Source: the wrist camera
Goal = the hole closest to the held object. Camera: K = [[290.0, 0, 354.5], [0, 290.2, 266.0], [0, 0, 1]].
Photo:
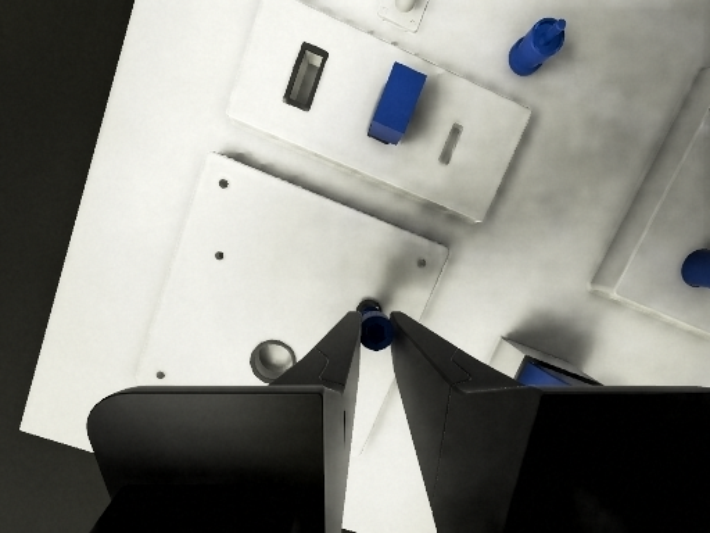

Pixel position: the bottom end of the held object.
[371, 314]
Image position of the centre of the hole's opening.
[369, 312]
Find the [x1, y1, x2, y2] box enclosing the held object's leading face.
[361, 306, 380, 323]
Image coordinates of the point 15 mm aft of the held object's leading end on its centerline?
[373, 323]
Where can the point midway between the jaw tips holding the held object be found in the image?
[370, 324]
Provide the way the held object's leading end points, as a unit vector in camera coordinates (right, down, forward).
[-0.01, -0.06, 1.00]
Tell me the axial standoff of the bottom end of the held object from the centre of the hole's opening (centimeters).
0.09
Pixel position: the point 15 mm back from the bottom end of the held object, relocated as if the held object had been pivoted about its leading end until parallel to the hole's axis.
[374, 326]
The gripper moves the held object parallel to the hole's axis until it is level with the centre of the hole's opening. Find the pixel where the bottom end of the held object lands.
[370, 314]
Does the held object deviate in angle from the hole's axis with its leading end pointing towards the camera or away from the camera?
Away
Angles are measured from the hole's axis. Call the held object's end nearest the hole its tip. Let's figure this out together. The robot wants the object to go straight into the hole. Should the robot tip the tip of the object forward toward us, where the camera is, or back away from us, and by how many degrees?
Forward toward us, 5 degrees.
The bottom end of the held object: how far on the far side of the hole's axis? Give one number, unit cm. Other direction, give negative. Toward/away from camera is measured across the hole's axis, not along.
0.11
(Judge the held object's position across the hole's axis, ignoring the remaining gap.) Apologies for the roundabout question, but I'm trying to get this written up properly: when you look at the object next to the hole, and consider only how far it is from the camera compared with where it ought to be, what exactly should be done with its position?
Move it closer to the camera
